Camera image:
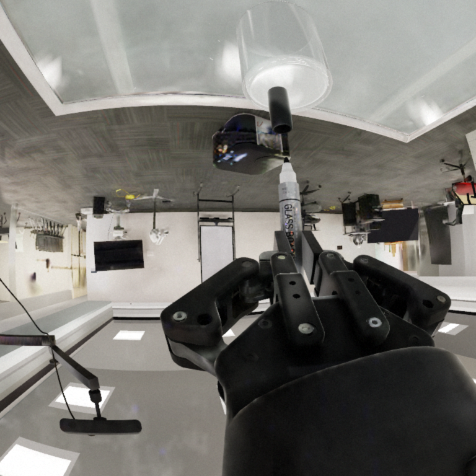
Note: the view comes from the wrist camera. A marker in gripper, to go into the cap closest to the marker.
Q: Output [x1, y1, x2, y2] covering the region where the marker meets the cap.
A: [230, 120, 330, 220]
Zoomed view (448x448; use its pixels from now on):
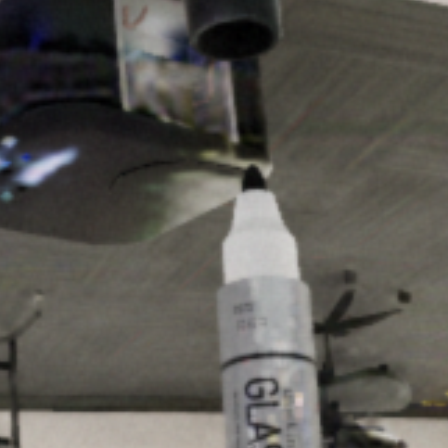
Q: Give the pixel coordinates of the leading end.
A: (252, 165)
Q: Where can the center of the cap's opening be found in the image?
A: (235, 40)
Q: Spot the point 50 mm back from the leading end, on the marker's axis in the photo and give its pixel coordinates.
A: (273, 442)
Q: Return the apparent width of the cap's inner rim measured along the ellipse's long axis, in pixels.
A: 77 px
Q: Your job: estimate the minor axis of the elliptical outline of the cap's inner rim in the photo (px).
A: 38 px
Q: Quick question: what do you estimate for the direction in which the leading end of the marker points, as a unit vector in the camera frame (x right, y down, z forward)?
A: [-0.01, -0.99, 0.15]
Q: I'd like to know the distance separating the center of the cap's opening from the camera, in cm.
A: 19.5 cm
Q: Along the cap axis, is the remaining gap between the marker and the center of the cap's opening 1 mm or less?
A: no
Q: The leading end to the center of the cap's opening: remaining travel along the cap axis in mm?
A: 20.1 mm
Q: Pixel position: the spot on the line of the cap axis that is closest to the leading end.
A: (248, 142)
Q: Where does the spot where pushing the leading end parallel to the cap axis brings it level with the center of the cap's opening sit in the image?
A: (240, 66)
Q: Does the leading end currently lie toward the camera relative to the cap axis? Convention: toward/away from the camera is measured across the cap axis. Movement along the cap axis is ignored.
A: no
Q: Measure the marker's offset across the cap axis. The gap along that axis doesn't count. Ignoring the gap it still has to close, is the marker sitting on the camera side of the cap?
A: No
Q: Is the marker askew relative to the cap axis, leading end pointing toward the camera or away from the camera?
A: away
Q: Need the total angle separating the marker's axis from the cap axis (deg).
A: 4 degrees
